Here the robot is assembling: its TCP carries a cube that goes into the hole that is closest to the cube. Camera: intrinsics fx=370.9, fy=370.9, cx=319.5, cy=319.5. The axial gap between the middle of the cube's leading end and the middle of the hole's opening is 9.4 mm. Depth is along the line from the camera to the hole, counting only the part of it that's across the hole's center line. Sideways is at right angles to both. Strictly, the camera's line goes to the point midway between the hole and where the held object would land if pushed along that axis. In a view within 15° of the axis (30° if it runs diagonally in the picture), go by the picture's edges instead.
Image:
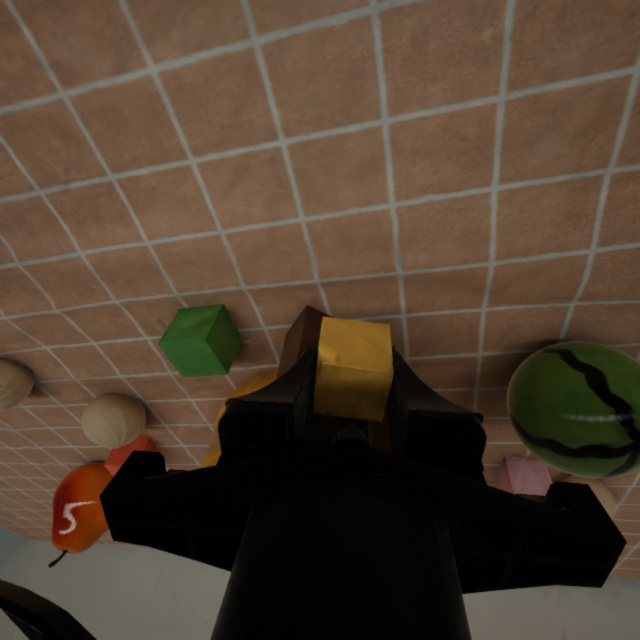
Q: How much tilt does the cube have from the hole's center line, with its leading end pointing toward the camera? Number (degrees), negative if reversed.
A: -10

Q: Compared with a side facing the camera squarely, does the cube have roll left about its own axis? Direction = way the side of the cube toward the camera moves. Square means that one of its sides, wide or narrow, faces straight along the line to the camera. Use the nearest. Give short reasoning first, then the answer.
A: Across its leading end, its midline runs from (316, 387) to (380, 395)
Square to the camera, that would run from (316, 385) to (380, 397)
So it's rolled about 6° right
So: no

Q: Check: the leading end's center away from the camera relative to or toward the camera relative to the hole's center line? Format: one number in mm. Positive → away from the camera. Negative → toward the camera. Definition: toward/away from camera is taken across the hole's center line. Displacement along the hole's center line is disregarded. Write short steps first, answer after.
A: Leading end at (348, 391), hole at (339, 399)
Gap along the axis ≈ 9.4 mm
Pushed straight in, it lands at (339, 400)
Its miss has a component of 0.4 px toward the camera
Scale that way ≈ 1.33 px/mm
Offset = 0.4 / 1.33 = 0.3 mm
So: -0.3

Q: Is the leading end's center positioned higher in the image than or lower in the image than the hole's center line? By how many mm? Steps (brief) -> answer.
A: Leading end at (348, 391), hole at (339, 399)
Gap along the axis ≈ 9.4 mm
Pushed straight in, it lands at (339, 400)
Its miss has a component of 0.2 px down in the image
Scale that way ≈ 1.88 px/mm
Offset = 0.2 / 1.88 = 0.1 mm
So: lower, 0.1 mm

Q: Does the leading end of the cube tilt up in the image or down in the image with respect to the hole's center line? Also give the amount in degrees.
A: down, 24 deg

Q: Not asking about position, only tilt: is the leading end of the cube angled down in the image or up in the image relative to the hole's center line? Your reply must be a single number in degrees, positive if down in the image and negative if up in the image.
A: 24

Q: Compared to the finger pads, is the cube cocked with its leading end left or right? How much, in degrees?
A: left, 5 deg
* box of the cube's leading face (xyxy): [312, 364, 382, 422]
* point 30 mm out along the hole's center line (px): (370, 370)
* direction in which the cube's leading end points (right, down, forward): [-0.07, 0.79, 0.61]
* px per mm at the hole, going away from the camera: 1.3
